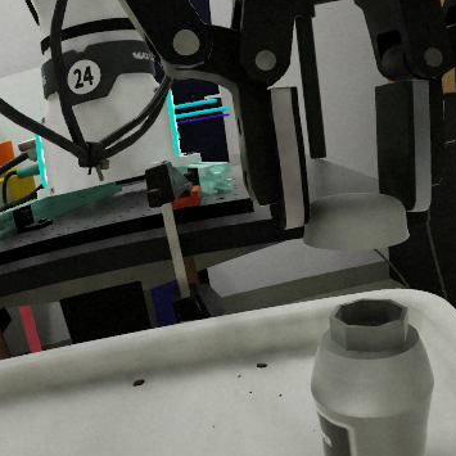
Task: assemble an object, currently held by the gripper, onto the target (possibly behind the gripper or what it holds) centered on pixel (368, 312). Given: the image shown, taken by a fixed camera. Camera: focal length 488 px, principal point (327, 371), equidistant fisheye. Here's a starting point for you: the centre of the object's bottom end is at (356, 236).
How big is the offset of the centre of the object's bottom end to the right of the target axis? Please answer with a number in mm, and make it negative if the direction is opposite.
-2
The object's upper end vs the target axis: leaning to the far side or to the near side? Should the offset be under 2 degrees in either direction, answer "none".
none
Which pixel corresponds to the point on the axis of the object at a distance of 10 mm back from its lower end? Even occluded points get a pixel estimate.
(354, 201)
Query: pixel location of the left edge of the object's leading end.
(303, 239)
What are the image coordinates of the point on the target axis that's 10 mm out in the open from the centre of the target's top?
(367, 280)
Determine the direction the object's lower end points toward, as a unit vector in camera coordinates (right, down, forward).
[0.07, 0.87, 0.50]
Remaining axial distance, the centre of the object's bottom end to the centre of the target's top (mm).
24 mm
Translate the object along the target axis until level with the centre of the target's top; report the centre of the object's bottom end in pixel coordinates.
(360, 312)
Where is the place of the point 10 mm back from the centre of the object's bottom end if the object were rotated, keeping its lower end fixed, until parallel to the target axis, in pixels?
(353, 201)
